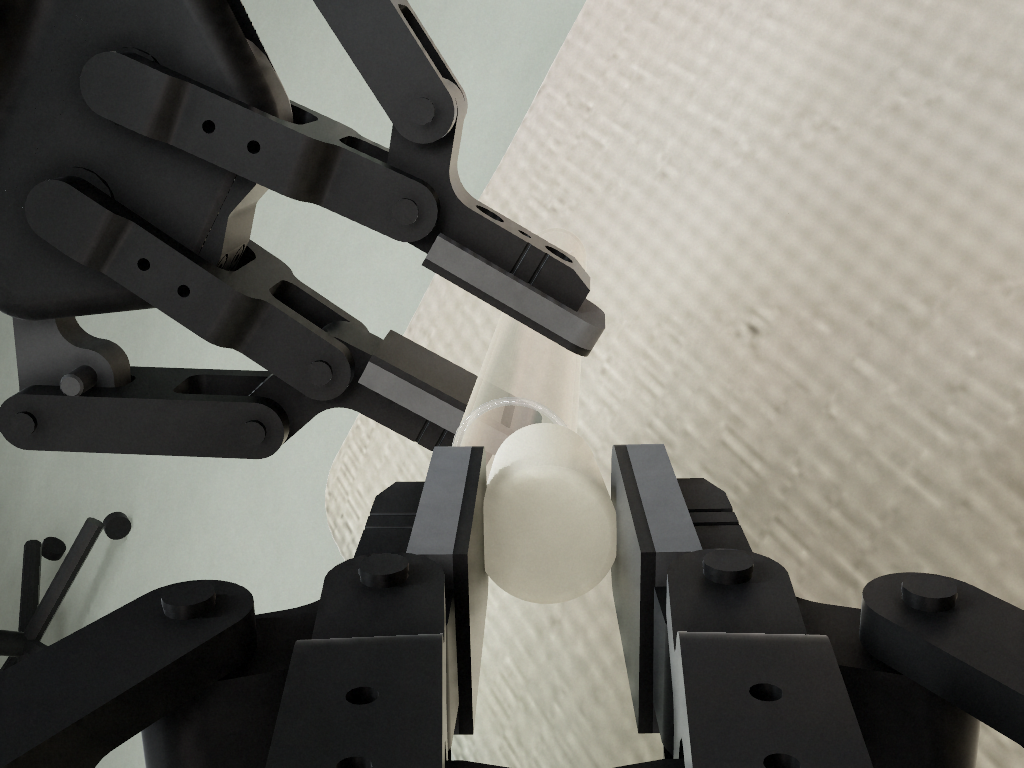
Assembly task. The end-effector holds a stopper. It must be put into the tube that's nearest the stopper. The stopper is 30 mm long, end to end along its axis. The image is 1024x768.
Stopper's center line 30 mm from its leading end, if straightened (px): (533, 549)
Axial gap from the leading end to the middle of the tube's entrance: 0.70 cm
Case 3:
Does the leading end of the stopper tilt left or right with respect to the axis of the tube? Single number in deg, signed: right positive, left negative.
-3
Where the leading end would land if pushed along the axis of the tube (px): (546, 457)
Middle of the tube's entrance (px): (513, 458)
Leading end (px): (544, 471)
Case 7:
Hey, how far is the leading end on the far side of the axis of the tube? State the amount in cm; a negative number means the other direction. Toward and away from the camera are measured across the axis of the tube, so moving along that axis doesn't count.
-0.12
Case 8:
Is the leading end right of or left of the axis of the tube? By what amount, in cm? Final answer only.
Right, 0.52 cm
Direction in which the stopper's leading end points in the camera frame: [0.01, -0.22, 0.98]
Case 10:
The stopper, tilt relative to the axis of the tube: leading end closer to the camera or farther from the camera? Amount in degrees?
Farther, 3°
